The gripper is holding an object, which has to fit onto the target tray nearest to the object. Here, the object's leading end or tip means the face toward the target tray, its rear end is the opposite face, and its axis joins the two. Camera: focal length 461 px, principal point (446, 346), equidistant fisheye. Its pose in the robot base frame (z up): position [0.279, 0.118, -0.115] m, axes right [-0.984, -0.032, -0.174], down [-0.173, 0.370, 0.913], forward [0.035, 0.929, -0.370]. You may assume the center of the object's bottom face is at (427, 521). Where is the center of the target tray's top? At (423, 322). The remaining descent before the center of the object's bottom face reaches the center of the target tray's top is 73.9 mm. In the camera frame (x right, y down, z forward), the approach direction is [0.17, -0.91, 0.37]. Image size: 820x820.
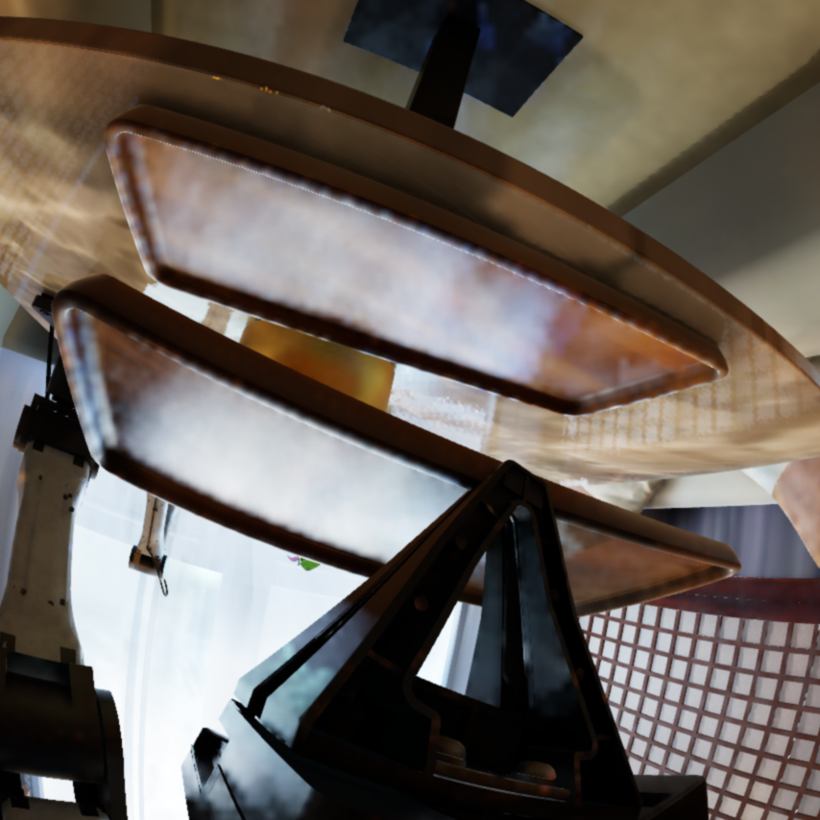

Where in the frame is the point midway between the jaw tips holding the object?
(517, 488)
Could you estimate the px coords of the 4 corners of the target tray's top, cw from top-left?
(94, 113), (739, 375), (573, 419), (148, 281)
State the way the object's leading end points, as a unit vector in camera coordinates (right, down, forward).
[0.11, -0.72, 0.68]
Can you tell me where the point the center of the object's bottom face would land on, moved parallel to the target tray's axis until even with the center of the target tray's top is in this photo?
(461, 331)
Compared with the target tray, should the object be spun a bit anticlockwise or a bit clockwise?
anticlockwise
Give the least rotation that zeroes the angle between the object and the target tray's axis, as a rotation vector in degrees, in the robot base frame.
[-21, 2, 0]
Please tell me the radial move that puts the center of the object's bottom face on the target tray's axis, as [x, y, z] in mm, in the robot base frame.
[15.2, -2.4, 0.0]
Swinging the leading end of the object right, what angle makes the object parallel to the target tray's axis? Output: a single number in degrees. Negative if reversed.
1
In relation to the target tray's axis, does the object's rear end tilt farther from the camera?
No
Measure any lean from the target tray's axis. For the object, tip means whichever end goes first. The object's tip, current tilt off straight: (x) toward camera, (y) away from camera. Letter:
y
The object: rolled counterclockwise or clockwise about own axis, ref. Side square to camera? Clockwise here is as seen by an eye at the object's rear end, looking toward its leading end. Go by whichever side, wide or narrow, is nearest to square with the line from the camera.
Clockwise
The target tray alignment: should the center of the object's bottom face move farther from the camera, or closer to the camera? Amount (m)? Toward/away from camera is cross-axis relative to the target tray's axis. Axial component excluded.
0.0016 m closer
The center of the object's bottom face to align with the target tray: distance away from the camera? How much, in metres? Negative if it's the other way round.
-0.0016
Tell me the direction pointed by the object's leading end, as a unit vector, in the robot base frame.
[0.04, 0.36, -0.93]
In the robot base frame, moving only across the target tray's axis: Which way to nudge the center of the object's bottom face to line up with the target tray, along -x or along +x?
+x
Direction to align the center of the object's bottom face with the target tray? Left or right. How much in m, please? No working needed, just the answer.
0.0153 m left
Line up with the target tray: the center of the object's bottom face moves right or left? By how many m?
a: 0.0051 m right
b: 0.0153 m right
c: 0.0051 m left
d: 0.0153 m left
d
